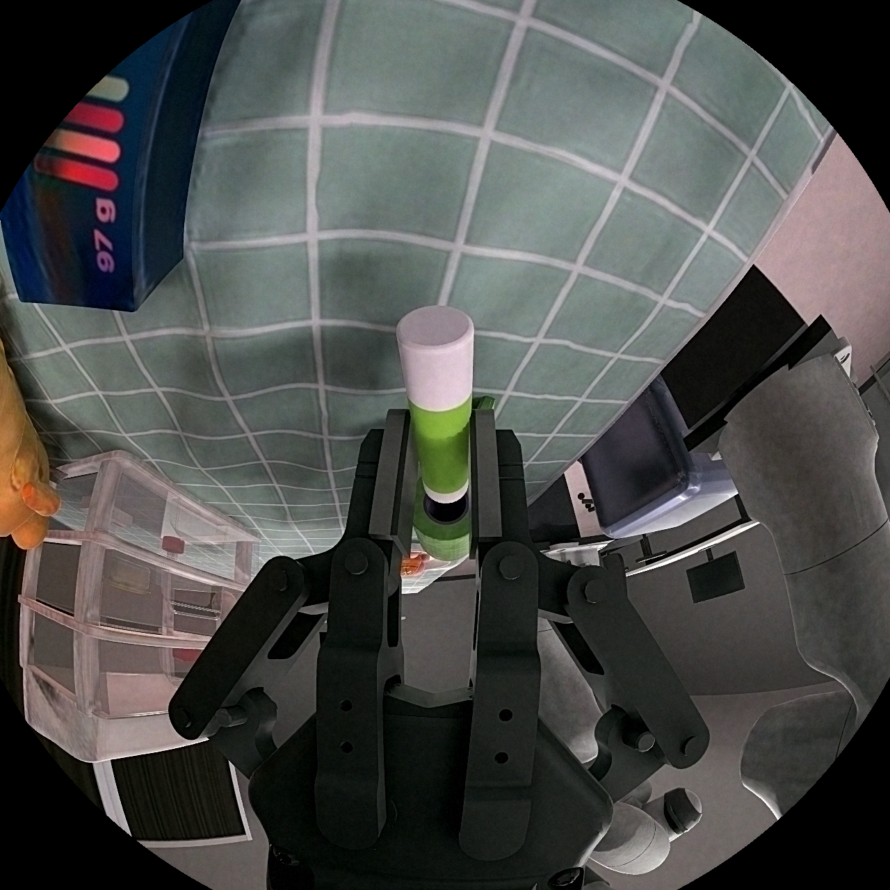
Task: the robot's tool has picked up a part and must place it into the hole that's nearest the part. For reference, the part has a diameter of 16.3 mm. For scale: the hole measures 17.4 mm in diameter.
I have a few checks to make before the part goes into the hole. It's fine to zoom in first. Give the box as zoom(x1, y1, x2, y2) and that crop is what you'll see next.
zoom(330, 370, 530, 570)
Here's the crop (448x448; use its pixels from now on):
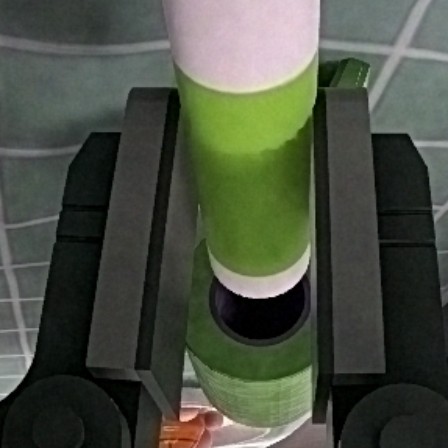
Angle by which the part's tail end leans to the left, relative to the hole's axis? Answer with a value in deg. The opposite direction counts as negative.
1
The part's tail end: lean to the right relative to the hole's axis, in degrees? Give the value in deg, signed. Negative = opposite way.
-1
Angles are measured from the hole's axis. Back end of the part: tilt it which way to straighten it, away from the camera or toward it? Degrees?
Toward the camera, 5°
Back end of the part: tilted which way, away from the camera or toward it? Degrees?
Away from the camera, 5°
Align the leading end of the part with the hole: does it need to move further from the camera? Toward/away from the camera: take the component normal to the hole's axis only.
Yes
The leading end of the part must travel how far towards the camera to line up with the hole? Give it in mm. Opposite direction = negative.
-2.0
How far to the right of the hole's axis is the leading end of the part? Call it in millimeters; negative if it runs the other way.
0.3
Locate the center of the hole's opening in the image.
[260, 297]
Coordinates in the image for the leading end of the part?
[259, 255]
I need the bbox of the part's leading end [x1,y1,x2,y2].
[210, 212, 309, 300]
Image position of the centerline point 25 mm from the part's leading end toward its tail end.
[253, 169]
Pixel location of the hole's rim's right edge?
[305, 294]
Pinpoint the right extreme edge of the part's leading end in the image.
[309, 252]
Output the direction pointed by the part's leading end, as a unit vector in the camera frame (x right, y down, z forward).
[0.04, 0.57, 0.82]
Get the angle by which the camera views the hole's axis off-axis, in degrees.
20
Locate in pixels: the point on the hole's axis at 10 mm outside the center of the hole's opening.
[259, 278]
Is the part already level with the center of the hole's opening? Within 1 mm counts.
No
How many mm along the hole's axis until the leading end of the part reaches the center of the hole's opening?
25.7 mm
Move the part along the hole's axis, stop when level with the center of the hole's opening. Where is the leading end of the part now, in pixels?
[262, 306]
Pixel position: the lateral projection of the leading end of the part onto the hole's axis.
[257, 244]
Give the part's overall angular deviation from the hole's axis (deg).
5
